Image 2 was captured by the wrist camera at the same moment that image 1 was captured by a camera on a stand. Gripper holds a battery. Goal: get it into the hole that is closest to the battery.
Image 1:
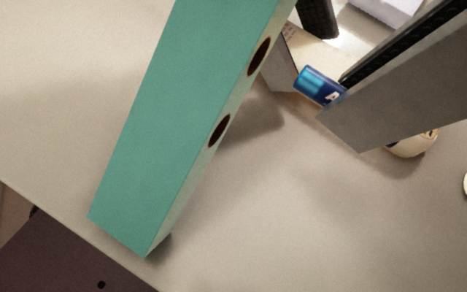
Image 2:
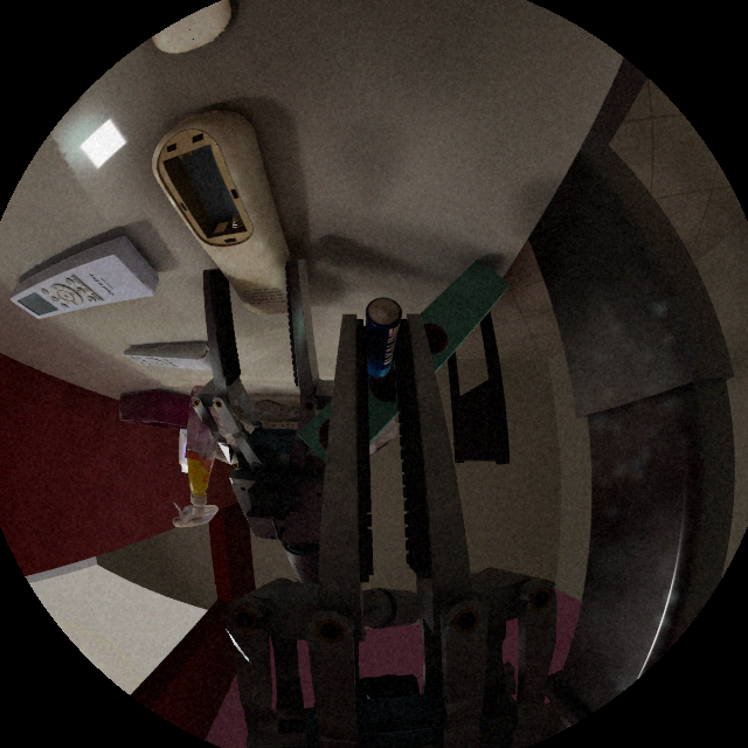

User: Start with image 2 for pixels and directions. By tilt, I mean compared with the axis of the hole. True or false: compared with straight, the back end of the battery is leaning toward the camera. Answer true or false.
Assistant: false
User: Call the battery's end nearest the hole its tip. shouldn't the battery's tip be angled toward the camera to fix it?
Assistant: no
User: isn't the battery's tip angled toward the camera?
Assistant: yes
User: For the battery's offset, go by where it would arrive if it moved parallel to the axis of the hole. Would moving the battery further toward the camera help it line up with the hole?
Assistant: Yes
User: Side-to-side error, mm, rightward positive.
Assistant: -6 mm
